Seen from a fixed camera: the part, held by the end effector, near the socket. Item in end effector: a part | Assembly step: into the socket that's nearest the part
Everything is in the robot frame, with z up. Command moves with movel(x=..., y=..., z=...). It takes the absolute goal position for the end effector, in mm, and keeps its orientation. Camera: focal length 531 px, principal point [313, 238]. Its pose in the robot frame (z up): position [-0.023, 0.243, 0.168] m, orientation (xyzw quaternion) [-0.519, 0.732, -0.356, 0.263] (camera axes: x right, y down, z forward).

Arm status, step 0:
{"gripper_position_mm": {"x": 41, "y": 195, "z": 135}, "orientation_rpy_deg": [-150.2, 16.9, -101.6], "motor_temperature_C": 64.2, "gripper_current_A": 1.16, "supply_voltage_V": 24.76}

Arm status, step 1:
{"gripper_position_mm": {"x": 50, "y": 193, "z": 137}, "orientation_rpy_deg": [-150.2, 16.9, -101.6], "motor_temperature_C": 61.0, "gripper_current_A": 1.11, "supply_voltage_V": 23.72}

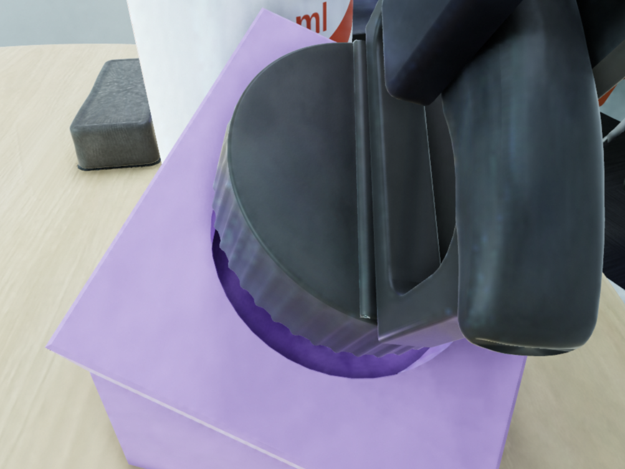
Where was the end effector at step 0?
{"x": 41, "y": 195, "z": 135}
